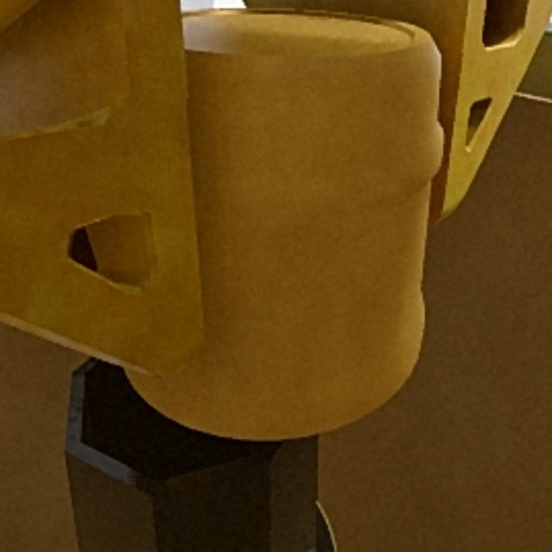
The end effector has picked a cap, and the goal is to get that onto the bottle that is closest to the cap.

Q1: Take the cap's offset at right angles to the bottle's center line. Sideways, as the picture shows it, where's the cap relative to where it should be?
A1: Too far right
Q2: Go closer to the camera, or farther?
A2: Closer.
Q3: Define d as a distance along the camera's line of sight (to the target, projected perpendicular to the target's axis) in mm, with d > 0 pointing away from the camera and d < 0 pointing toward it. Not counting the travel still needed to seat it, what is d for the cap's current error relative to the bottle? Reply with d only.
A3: 1
